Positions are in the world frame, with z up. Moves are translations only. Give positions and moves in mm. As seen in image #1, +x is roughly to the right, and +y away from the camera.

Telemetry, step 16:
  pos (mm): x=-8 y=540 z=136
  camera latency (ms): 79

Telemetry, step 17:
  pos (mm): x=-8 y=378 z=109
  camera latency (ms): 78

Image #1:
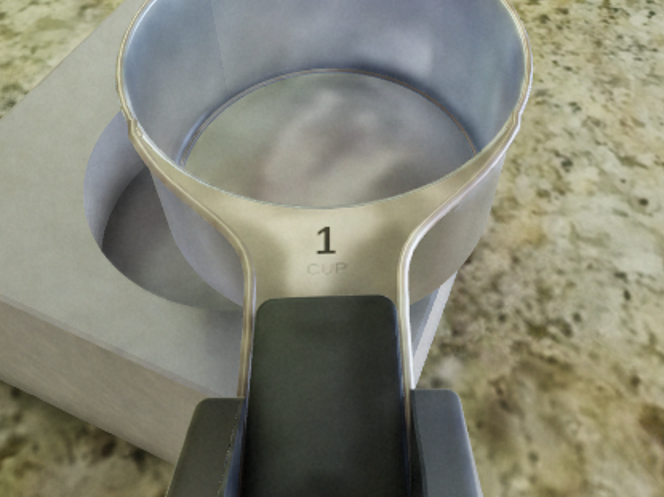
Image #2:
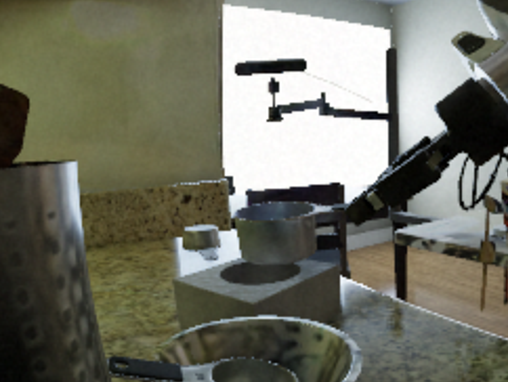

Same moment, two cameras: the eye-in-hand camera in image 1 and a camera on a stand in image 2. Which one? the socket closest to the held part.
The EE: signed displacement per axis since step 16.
x=0 y=-162 z=-27
